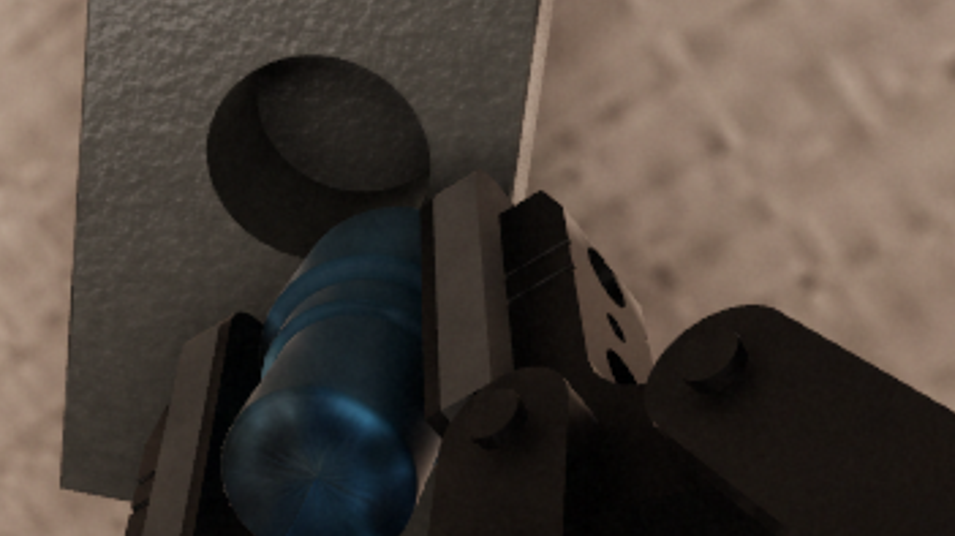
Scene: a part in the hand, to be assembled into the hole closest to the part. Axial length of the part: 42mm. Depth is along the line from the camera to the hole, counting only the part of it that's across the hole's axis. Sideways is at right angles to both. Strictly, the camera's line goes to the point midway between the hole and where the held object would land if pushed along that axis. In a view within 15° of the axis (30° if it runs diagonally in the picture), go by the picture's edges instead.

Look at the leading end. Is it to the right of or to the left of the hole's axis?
Right

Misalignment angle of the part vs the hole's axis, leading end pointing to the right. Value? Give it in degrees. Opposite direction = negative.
1

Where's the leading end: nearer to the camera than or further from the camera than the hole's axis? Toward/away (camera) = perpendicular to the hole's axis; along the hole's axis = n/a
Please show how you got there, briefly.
Leading end at (408, 306), hole at (317, 159)
Gap along the axis ≈ 11.5 mm
Pushed straight in, it lands at (423, 268)
Its miss has a component of 47.4 px further from the camera
Scale that way ≈ 7.98 px/mm
Offset = 47.4 / 7.98 = 5.9 mm
Answer: Further

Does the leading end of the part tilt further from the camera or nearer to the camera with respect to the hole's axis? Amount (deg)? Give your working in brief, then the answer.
Leading end at (408, 306)
30 mm back along its center line: (355, 423)
If it were straight, that would be at (358, 431)
The difference has a component of 5.2 px nearer to the camera
At about 9.52 px/mm, that's 5.2 / 9.52 = 0.5 mm
Its back end leans asin(0.5 / 30) = 1° that way, so its leading end points further from the camera
Answer: Further, 1 deg

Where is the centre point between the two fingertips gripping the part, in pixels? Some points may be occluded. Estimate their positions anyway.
(385, 354)

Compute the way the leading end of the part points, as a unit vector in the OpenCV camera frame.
[0.19, -0.26, 0.95]

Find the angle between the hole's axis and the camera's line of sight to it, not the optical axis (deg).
22 deg

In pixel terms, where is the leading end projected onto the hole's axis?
(295, 191)
